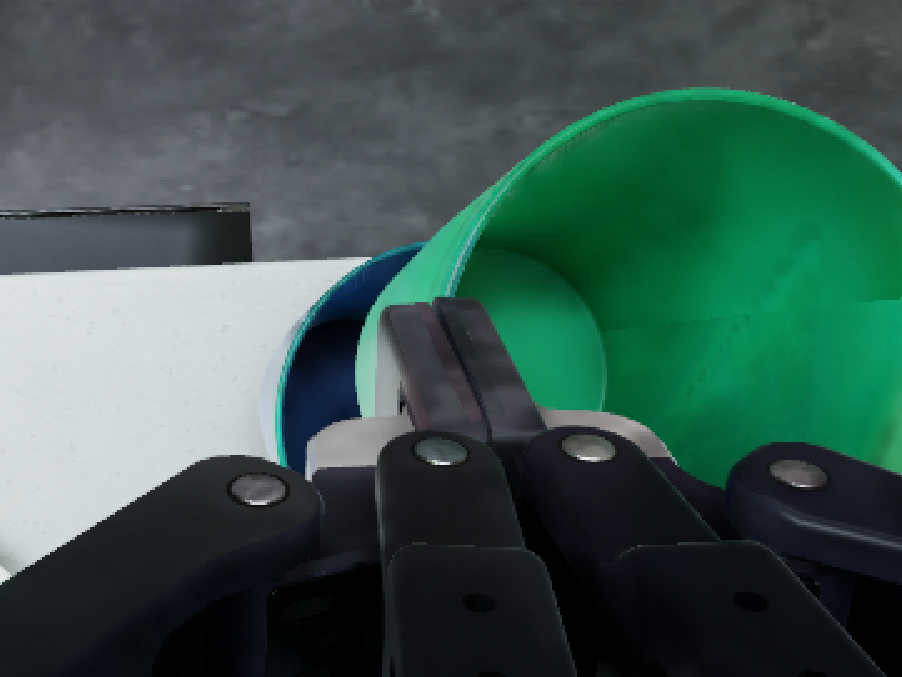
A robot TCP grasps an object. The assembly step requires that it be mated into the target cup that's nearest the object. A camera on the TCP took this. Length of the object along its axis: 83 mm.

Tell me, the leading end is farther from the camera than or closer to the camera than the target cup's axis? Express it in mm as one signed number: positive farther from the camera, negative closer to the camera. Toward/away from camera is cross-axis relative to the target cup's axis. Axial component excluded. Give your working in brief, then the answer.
Leading end at (483, 373), target cup at (453, 420)
Gap along the axis ≈ 30.5 mm
Pushed straight in, it lands at (429, 371)
Its miss has a component of 27.5 px closer to the camera
Scale that way ≈ 4.43 px/mm
Offset = 27.5 / 4.43 = 6.2 mm
Final answer: -6.2

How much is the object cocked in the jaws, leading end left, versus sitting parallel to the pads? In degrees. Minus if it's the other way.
9

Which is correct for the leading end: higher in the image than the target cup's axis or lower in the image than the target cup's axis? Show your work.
Leading end at (483, 373), target cup at (453, 420)
Gap along the axis ≈ 30.5 mm
Pushed straight in, it lands at (429, 371)
Its miss has a component of 46.7 px up in the image
Scale that way ≈ 4.62 px/mm
Offset = 46.7 / 4.62 = 10.1 mm
Final answer: Higher
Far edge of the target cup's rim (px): (616, 436)
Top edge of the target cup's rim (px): (468, 246)
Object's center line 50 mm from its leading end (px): (602, 380)
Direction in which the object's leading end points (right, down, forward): [-0.14, 0.04, 0.99]
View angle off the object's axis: 21°
